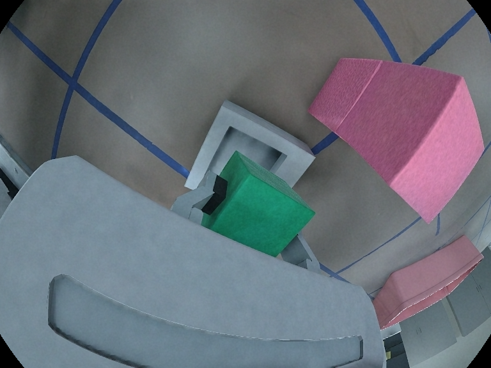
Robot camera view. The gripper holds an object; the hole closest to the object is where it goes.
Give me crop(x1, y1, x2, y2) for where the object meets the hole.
crop(150, 100, 340, 290)
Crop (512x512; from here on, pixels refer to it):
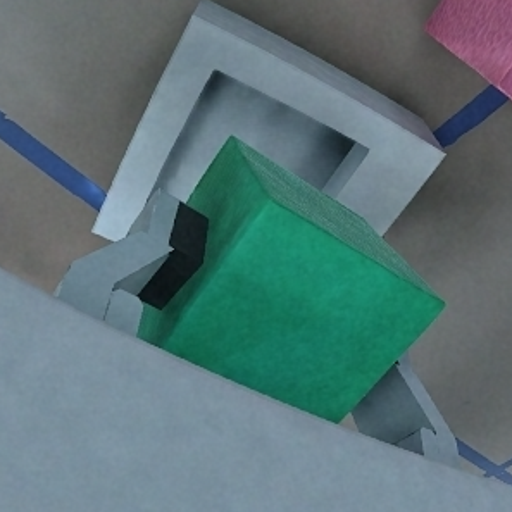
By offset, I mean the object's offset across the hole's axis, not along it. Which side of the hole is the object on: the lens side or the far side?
the far side
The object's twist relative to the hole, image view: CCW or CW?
CW
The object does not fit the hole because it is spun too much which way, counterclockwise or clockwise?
clockwise
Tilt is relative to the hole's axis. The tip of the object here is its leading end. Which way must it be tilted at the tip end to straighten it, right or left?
right
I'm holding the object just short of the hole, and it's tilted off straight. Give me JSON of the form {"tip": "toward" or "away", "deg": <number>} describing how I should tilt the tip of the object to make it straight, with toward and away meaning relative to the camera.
{"tip": "toward", "deg": 12.3}
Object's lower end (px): (249,252)
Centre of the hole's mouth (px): (249,184)
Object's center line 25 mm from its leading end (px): (263,296)
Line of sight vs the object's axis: 26.1°
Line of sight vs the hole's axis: 29.9°
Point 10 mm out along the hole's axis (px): (248,201)
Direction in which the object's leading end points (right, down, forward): [-0.15, -0.37, 0.92]
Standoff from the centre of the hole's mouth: 21 mm
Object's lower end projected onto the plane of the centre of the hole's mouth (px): (250,212)
